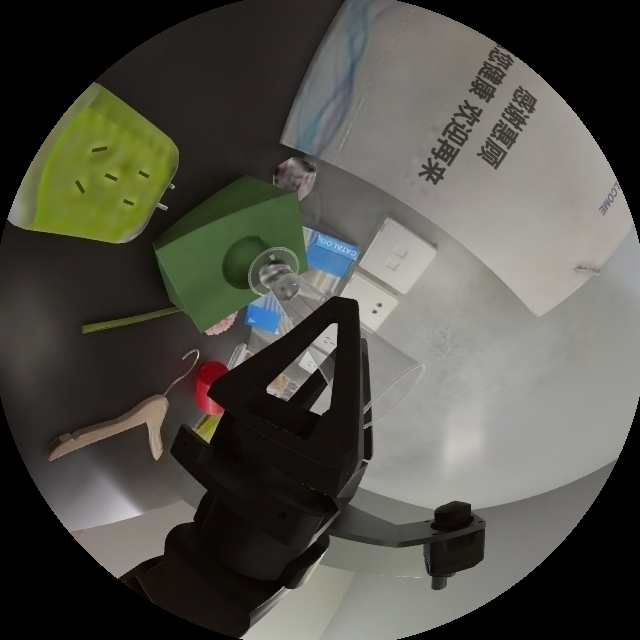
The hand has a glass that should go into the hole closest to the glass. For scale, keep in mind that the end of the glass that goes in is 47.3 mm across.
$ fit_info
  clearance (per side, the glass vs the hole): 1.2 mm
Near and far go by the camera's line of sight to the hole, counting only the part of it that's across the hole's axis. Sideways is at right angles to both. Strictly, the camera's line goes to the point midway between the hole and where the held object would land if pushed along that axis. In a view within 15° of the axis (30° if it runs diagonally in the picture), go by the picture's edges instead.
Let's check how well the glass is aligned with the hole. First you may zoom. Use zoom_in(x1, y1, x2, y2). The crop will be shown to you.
zoom_in(190, 150, 480, 440)
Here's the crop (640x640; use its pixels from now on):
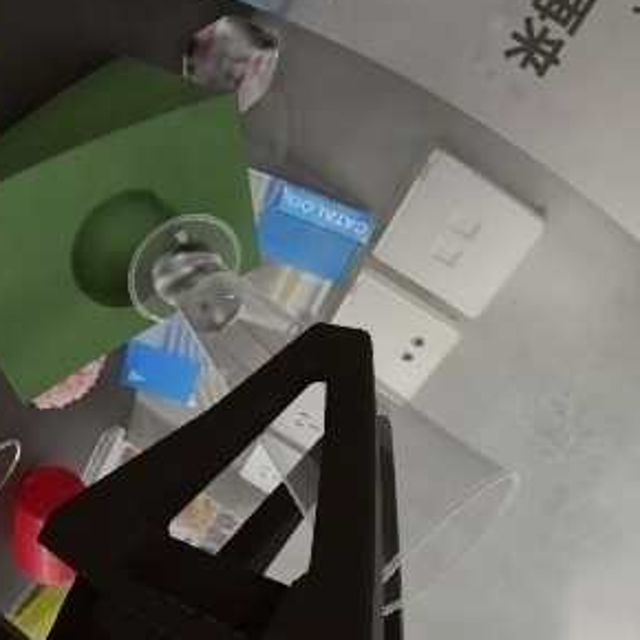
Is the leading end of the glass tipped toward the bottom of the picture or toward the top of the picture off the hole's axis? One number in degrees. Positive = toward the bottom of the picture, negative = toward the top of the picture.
-7.7
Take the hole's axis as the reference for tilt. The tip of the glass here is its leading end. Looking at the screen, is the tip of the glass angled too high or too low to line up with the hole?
Too high
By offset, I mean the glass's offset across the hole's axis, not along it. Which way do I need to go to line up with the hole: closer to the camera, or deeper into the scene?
Closer to the camera.
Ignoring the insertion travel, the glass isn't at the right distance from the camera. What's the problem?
It's too far from the camera.
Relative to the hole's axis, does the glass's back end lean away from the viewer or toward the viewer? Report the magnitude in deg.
4.0° toward
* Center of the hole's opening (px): [130, 250]
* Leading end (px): [185, 270]
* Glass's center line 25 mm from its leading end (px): [213, 301]
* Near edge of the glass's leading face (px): [142, 239]
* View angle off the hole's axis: 32.3°
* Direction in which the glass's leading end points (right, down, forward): [-0.54, -0.58, 0.61]
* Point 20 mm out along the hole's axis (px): [153, 267]
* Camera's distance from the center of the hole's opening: 20.2 cm
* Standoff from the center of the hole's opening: 1.79 cm
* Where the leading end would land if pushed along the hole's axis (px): [163, 255]
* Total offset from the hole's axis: 1.62 cm
